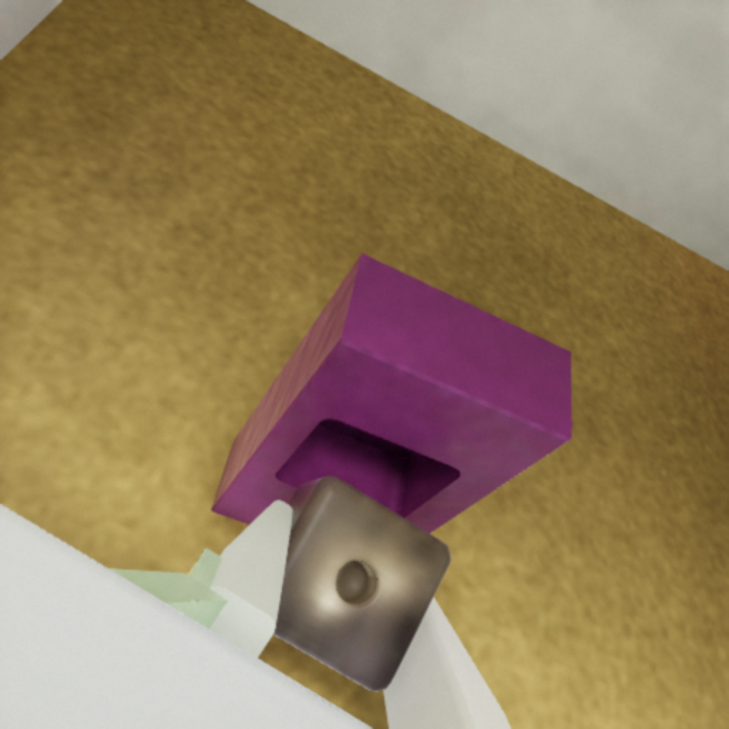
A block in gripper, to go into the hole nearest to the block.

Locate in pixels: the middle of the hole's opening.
(363, 475)

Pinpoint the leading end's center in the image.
(374, 511)

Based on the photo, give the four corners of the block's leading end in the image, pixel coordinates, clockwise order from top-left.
(302, 479), (330, 470), (458, 548), (410, 545)

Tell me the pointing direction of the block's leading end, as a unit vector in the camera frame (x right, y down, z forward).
[0.48, -0.82, 0.31]

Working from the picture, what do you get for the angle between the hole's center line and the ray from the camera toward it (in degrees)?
60.9

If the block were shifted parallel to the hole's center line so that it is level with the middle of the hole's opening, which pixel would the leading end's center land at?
(380, 478)

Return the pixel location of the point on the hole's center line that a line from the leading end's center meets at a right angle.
(357, 508)

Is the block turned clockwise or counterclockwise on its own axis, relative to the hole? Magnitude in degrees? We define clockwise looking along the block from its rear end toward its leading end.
2.6° counterclockwise

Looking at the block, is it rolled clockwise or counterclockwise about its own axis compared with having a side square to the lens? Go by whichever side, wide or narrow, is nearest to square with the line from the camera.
Clockwise

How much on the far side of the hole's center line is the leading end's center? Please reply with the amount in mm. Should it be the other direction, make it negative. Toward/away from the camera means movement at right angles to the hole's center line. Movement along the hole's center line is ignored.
0

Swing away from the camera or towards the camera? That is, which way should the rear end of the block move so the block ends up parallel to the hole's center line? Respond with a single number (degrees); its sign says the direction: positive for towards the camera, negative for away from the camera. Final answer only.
17.6

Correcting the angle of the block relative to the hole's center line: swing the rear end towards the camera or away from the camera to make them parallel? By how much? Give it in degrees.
17.6° towards

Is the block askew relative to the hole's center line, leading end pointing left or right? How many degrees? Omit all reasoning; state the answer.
18.2° right

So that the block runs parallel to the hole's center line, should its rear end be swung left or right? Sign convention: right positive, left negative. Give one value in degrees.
18.2
